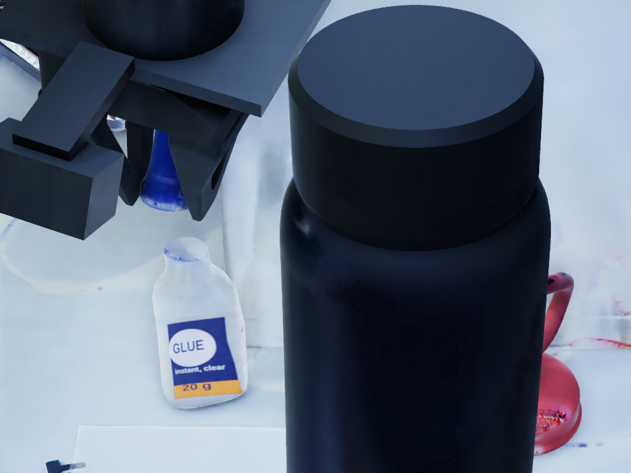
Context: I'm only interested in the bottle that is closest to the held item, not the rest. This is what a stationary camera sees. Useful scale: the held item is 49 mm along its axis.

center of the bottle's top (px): (186, 249)
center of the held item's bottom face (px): (168, 198)
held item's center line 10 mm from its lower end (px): (169, 176)
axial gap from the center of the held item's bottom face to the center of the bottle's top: 20.2 mm
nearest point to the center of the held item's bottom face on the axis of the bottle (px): (182, 208)
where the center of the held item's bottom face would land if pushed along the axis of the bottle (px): (171, 239)
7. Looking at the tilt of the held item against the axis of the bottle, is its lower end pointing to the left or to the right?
left
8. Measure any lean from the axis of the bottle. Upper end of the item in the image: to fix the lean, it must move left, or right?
left
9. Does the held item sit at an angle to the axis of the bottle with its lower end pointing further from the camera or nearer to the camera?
nearer
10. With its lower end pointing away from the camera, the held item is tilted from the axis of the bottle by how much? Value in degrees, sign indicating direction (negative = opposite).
-7
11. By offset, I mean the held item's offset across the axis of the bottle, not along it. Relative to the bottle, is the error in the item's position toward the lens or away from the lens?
Away from the lens
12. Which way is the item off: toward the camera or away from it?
Away from the camera, 7.5 mm.
